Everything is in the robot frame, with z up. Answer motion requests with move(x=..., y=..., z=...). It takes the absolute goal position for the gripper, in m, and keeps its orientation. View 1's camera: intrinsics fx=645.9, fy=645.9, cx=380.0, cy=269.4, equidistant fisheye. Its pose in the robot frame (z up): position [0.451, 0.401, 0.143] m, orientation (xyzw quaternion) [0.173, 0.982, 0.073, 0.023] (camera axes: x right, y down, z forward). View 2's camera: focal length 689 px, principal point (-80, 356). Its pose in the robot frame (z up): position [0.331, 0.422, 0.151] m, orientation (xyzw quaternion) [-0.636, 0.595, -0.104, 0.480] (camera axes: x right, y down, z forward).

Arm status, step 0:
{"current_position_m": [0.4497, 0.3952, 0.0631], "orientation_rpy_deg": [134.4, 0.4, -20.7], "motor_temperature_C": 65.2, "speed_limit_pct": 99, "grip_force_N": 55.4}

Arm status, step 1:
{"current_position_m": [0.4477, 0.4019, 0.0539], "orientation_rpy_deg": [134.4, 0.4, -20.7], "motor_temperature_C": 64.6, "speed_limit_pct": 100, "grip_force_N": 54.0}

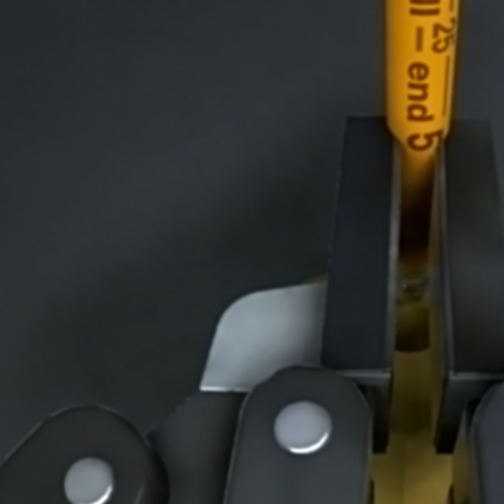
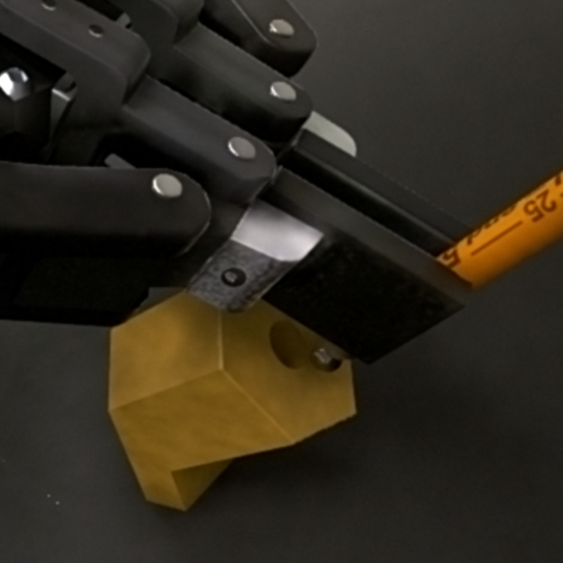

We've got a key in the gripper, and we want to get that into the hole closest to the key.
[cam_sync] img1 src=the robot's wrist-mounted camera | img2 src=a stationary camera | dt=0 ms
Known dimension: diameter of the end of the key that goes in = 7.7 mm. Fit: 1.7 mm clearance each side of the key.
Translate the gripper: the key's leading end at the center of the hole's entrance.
move(x=0.4499, y=0.4067, z=0.0580)

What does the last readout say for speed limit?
100%

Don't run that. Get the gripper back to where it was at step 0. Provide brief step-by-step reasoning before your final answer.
Now at [0.4477, 0.4019, 0.0539]
Move by [0.0020, -0.0067, 0.0092]
x: 0.4477 + 0.0020 = 0.4497
y: 0.4019 - 0.0067 = 0.3952
z: 0.0539 + 0.0092 = 0.0631
Final answer: move(x=0.4497, y=0.3952, z=0.0631)
